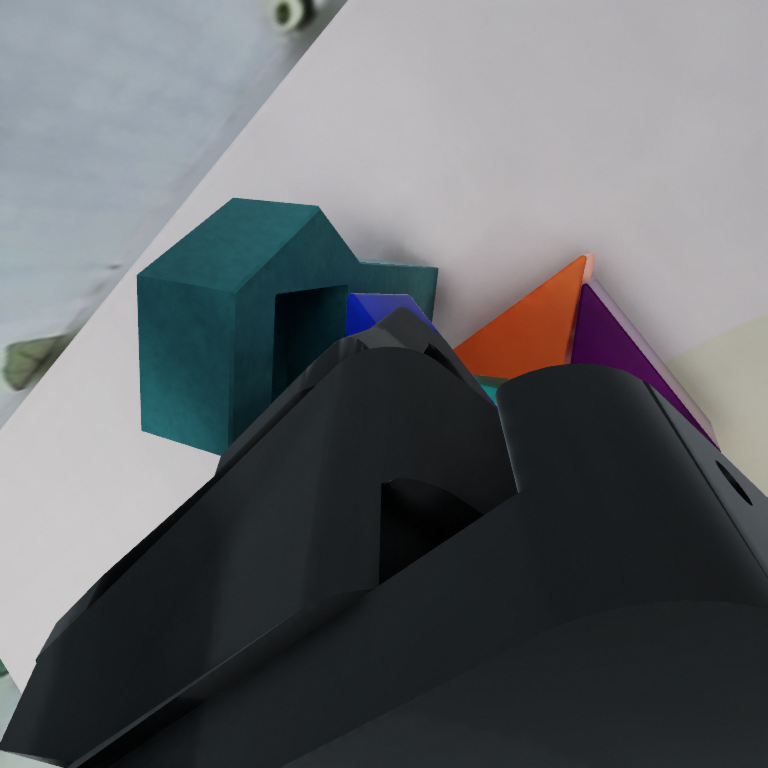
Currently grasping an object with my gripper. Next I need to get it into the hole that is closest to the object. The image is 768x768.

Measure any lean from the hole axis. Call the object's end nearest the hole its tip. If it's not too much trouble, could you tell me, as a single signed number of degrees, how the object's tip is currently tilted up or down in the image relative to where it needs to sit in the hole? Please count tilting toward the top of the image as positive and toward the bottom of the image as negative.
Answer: -4°
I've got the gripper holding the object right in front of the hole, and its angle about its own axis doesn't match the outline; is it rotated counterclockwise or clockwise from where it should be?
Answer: It's rotated 5° clockwise from where it should be.
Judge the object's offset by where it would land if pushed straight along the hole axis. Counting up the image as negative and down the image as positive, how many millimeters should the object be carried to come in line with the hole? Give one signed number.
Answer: +3 mm
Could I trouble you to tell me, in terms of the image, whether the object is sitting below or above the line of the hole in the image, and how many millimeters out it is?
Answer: Above, 3 mm
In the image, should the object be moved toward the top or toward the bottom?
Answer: Bottom
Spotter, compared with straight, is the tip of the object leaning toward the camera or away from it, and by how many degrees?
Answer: Away from the camera, 5°
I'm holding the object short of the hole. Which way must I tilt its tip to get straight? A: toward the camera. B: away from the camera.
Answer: A
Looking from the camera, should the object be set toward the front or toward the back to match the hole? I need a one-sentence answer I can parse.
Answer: It should be set toward the front.
